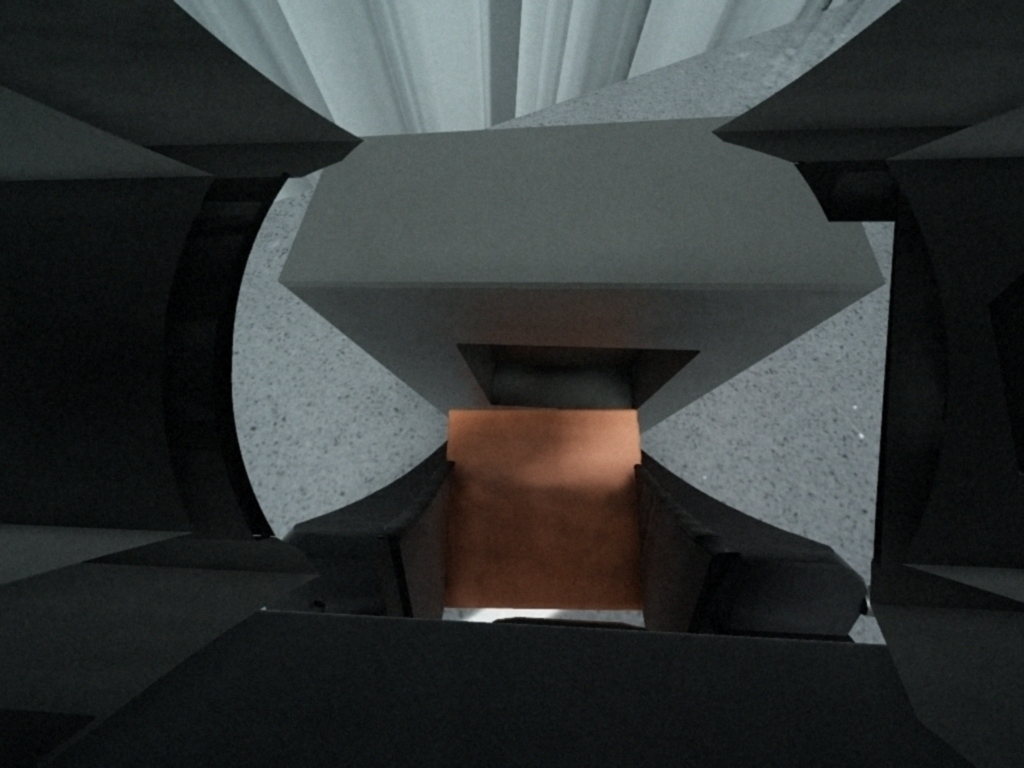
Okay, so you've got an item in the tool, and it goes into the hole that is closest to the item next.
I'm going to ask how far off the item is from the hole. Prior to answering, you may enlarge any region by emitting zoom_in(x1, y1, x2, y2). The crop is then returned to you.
zoom_in(260, 218, 810, 768)
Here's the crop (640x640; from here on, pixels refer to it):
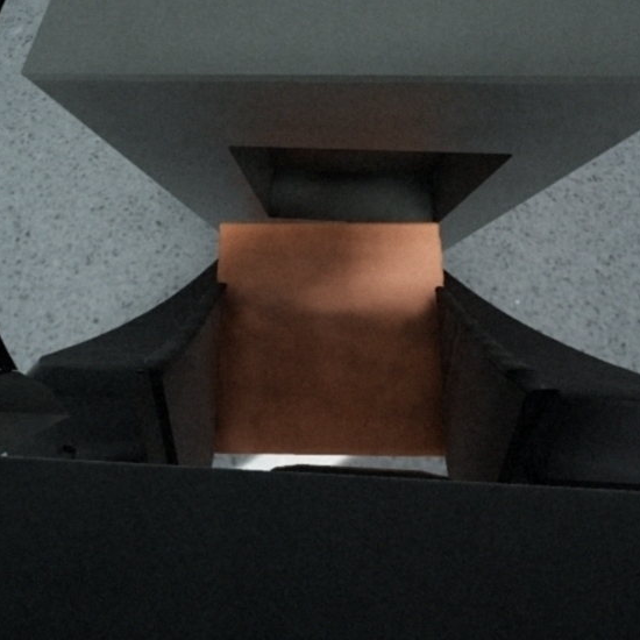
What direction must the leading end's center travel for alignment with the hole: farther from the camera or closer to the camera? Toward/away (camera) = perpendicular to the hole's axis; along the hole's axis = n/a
Closer
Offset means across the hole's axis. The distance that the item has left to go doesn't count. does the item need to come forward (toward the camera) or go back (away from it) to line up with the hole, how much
forward, 21.4 mm
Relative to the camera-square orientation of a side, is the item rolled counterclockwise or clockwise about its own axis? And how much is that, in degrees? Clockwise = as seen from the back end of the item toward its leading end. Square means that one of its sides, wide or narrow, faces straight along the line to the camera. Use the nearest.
Clockwise, 3°
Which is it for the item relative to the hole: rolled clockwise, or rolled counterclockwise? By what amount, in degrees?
Clockwise, 4°
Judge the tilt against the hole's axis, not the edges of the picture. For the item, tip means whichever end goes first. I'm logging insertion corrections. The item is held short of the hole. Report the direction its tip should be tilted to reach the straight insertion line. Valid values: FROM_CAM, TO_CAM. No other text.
FROM_CAM
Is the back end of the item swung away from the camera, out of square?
Yes
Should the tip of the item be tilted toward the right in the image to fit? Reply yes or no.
yes
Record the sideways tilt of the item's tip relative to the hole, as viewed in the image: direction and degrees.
Left, 4°
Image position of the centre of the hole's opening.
(354, 195)
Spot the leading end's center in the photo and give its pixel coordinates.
(322, 233)
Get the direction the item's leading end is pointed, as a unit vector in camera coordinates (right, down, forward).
[0.00, -0.97, 0.22]
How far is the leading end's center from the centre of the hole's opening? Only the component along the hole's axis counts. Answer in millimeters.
7.8 mm
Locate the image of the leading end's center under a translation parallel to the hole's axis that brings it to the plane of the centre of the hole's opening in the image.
(323, 213)
